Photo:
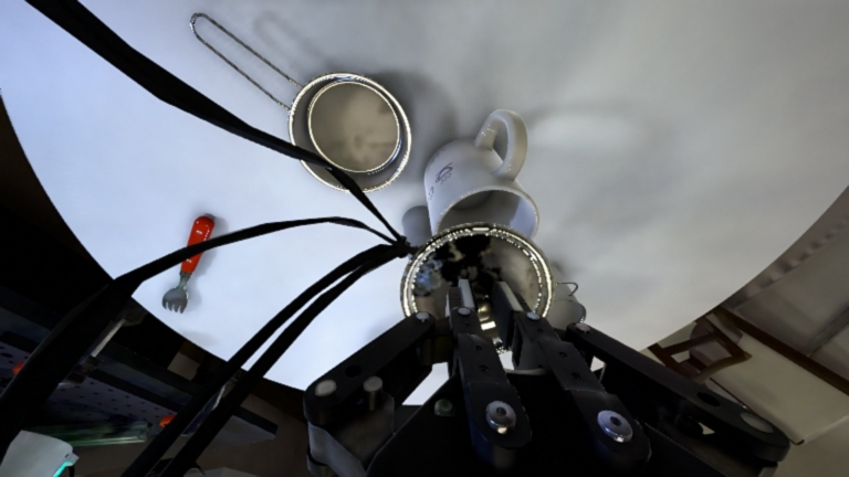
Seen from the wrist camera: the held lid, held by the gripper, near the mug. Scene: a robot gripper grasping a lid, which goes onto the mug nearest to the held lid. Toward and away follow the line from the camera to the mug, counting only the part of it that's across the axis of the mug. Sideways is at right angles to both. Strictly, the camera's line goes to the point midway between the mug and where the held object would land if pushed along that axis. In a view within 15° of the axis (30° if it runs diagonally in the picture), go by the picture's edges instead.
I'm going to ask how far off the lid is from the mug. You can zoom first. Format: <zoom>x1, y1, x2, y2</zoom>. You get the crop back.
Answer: <zoom>340, 90, 590, 340</zoom>
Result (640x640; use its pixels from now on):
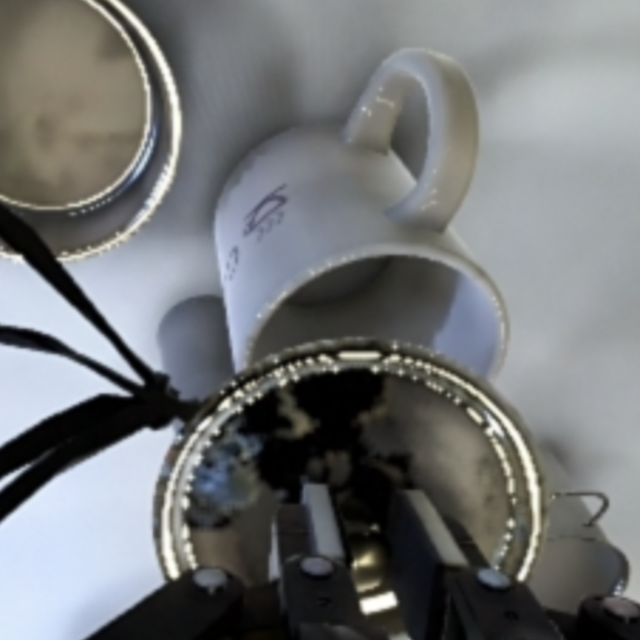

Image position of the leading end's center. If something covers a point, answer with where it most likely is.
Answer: (345, 522)

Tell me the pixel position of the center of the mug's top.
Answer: (373, 367)

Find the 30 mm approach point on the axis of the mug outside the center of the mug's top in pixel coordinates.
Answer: (401, 436)

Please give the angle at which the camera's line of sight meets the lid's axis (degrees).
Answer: 31

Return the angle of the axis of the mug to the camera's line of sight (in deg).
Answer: 41

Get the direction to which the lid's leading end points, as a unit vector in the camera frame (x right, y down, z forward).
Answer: [0.03, -0.32, 0.95]

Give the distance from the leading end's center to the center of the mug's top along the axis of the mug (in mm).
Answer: 49.0

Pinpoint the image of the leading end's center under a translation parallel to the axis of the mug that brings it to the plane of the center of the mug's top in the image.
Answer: (310, 398)

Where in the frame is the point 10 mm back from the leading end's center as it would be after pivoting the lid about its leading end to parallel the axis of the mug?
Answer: (354, 554)

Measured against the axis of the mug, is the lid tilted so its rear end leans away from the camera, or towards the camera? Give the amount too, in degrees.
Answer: 21° towards

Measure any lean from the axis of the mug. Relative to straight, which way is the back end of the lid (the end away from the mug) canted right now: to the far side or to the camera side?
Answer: Camera side

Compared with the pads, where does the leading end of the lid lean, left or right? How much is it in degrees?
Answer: 1° left

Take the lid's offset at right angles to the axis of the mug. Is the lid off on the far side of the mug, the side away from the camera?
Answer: Yes
